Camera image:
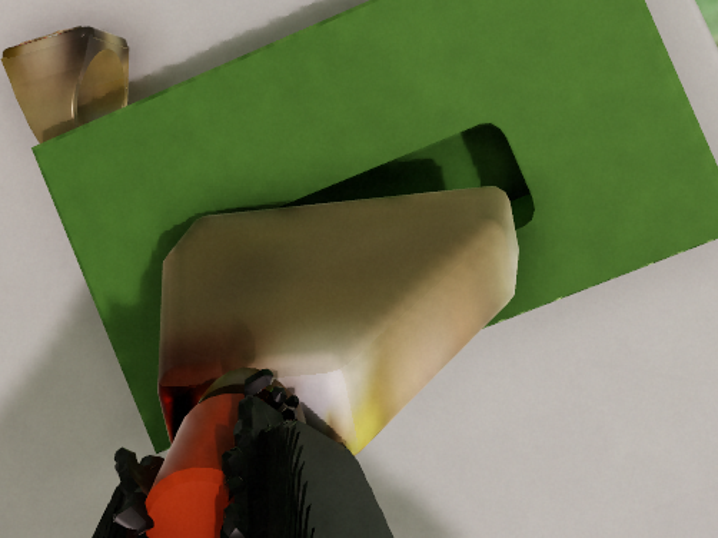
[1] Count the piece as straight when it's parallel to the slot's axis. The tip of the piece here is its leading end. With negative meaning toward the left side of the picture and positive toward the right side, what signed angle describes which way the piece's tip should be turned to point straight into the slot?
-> -3°
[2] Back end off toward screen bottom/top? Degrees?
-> Toward screen bottom, 12°
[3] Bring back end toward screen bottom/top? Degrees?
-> Toward screen top, 12°
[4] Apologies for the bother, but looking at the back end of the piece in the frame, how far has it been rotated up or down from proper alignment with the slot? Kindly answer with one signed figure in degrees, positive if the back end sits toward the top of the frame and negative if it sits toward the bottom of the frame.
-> -12°
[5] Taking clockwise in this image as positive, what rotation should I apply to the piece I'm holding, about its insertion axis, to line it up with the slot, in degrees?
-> -14°
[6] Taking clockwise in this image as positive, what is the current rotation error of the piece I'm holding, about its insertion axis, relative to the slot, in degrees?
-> +14°
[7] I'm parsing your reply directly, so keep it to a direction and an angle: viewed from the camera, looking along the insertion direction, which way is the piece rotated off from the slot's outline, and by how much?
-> clockwise 14°
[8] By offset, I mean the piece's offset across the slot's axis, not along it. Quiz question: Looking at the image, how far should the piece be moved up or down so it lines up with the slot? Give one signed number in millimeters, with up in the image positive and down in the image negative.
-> -0.6 mm
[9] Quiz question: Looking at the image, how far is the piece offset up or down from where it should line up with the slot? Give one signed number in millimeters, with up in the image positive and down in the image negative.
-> +0.6 mm
